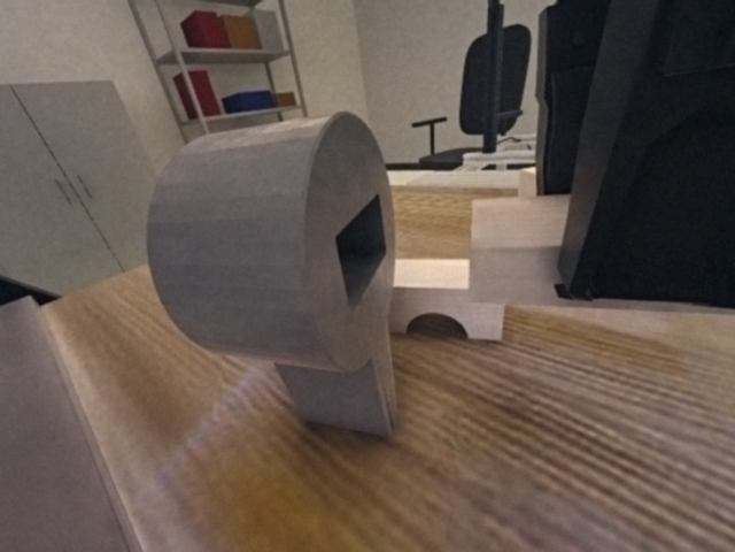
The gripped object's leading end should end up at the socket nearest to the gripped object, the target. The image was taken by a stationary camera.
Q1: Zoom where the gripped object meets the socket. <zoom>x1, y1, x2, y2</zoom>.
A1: <zoom>280, 70, 660, 450</zoom>
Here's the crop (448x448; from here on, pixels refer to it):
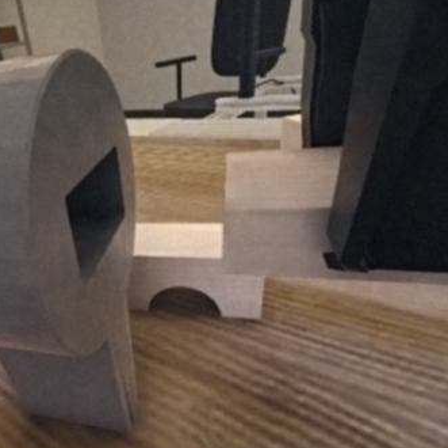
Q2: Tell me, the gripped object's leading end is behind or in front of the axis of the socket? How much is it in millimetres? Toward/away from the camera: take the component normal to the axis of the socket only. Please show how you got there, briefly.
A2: Leading end at (224, 207), socket at (101, 208)
Gap along the axis ≈ 26.4 mm
Pushed straight in, it lands at (108, 208)
Its miss has a component of 6.9 px away from the viewer
Scale that way ≈ 1.38 px/mm
Offset = 6.9 / 1.38 = 5.0 mm
Final answer: behind, 5.0 mm
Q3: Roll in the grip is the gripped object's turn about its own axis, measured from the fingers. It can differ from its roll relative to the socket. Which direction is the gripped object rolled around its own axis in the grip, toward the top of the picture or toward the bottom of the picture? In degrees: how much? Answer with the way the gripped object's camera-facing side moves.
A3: down, 1°
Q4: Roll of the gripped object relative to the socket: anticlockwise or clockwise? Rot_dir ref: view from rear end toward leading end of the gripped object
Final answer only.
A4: anticlockwise
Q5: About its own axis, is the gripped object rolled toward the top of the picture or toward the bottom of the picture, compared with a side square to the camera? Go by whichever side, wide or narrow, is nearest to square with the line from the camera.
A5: down
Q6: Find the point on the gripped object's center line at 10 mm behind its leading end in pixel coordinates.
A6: (274, 207)
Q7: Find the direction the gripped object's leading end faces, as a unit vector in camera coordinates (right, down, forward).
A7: [-0.94, -0.02, 0.33]
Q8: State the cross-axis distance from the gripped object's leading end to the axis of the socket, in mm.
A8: 5.0 mm
